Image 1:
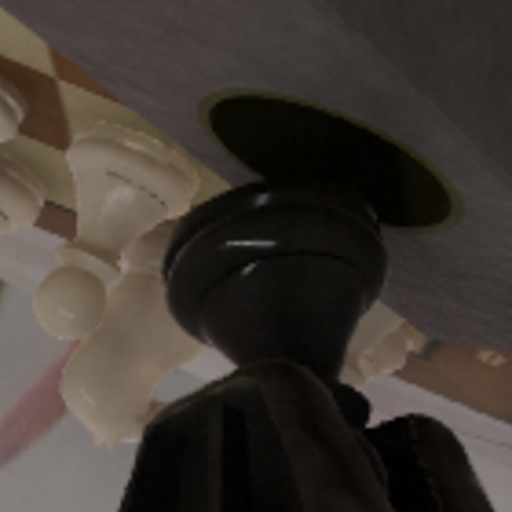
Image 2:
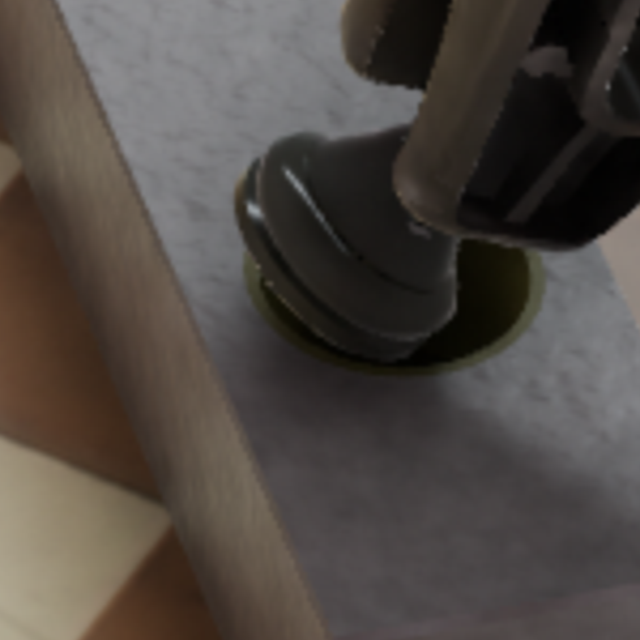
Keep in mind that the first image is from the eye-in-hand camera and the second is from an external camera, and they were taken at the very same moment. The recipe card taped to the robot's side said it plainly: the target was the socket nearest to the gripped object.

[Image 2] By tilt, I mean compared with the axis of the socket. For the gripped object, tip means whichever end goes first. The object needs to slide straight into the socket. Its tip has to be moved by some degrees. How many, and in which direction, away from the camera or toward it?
7.6 degrees, away from the camera.
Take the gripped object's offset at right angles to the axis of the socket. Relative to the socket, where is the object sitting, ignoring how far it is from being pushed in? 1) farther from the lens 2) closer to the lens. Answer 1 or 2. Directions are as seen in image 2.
2
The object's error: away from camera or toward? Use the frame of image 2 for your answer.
Toward the camera.
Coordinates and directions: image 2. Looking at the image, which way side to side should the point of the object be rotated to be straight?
Right
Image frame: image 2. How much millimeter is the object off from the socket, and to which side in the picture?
5 mm to the left
